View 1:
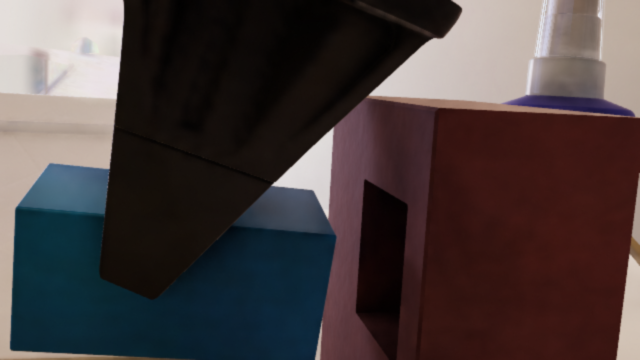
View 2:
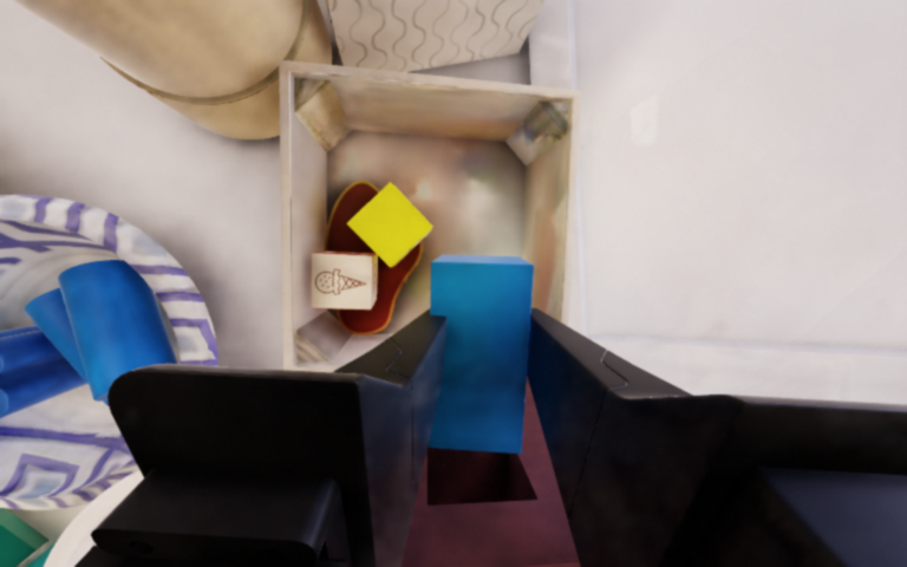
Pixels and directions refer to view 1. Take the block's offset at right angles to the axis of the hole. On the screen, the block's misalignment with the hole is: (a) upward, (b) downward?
(b) downward

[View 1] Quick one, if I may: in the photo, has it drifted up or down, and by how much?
Down, 1.6 mm

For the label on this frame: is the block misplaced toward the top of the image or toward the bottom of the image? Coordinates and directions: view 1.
Bottom

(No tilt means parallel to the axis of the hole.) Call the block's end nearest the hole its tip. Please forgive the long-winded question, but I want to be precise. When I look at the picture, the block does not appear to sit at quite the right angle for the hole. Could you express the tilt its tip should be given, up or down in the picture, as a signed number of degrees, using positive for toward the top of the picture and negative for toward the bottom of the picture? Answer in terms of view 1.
+4°

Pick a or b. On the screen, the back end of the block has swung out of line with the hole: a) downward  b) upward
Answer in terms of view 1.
b

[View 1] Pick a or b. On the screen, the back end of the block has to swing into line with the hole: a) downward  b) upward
a
